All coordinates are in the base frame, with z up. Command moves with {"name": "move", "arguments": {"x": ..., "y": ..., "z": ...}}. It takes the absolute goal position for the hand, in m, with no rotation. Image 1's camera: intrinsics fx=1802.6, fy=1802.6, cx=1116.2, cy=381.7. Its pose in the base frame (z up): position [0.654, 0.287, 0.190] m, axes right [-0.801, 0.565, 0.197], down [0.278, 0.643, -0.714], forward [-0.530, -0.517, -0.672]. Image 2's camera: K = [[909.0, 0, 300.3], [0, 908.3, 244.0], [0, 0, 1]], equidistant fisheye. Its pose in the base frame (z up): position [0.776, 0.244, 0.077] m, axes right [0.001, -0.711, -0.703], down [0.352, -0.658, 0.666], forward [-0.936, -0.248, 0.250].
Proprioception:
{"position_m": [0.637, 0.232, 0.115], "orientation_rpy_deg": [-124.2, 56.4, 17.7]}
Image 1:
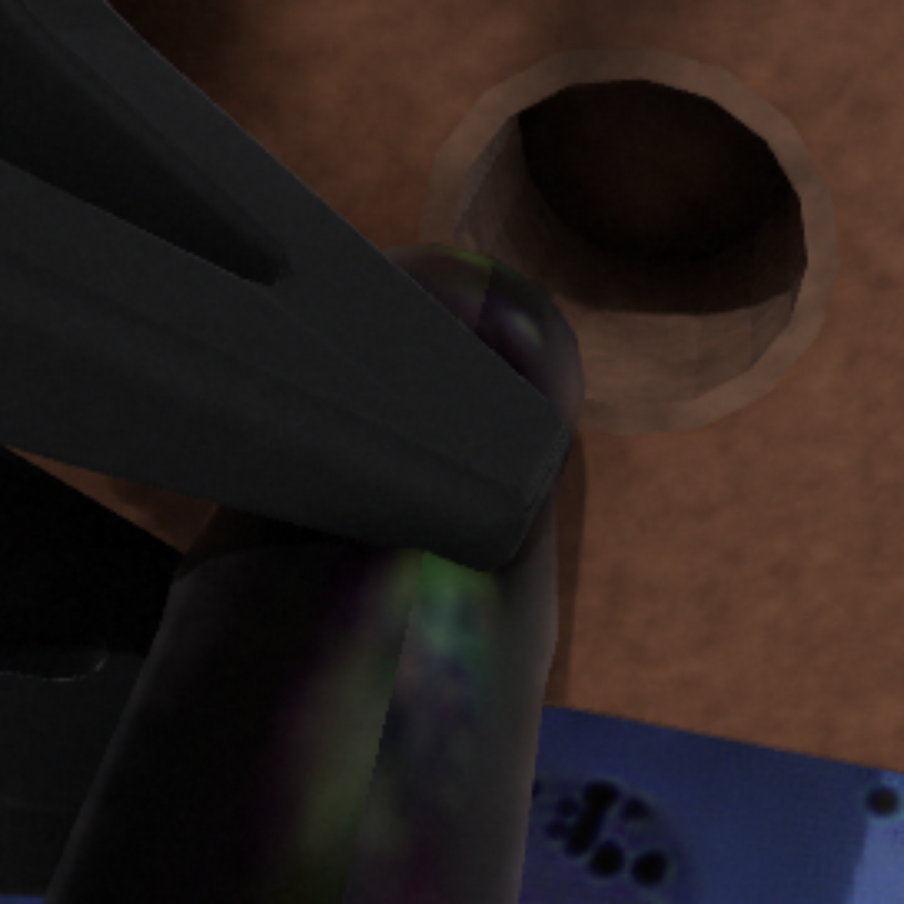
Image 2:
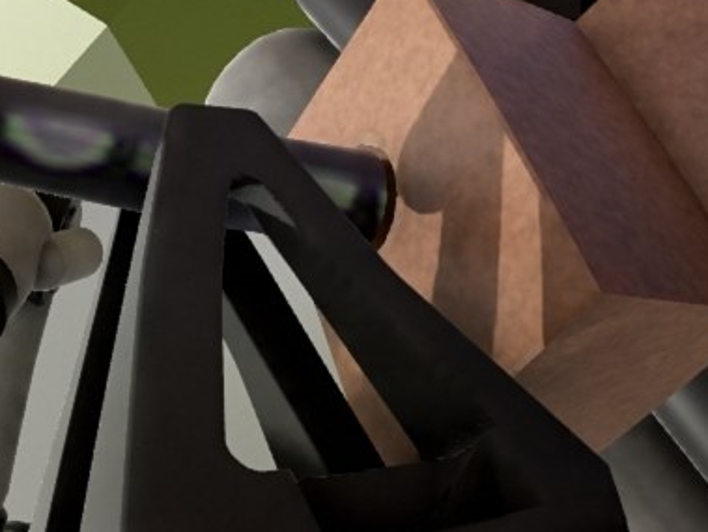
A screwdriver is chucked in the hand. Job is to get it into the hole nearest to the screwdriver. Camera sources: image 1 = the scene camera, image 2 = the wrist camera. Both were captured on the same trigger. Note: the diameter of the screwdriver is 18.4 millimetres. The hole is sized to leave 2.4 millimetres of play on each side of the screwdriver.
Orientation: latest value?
[-124.2, 56.4, 17.7]

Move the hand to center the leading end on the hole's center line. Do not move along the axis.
{"name": "move", "arguments": {"x": 0.626, "y": 0.235, "z": 0.122}}
